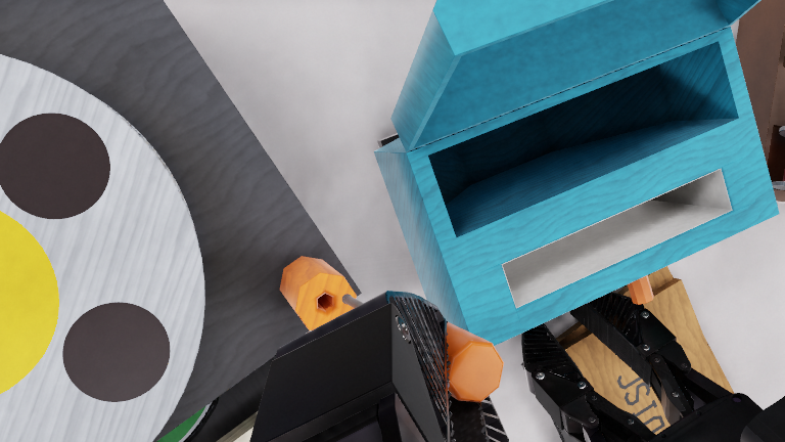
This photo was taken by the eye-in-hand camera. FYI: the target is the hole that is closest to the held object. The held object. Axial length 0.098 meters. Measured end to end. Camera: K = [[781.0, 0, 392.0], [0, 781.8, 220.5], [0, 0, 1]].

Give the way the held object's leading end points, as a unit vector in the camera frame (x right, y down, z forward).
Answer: [-0.36, -0.08, 0.93]

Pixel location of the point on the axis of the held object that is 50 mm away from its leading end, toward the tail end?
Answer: [399, 328]

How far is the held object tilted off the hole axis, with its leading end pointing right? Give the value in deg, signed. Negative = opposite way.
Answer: -5.5

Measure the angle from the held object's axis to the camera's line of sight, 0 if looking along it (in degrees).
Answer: 20.5 degrees

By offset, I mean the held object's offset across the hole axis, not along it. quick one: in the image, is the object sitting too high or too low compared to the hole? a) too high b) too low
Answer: a

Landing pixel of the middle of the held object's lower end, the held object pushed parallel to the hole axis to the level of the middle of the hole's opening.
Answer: [332, 286]

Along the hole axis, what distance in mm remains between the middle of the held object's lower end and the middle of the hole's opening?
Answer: 24 mm

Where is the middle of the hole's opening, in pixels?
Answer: [326, 303]

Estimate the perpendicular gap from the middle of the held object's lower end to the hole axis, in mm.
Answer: 7 mm
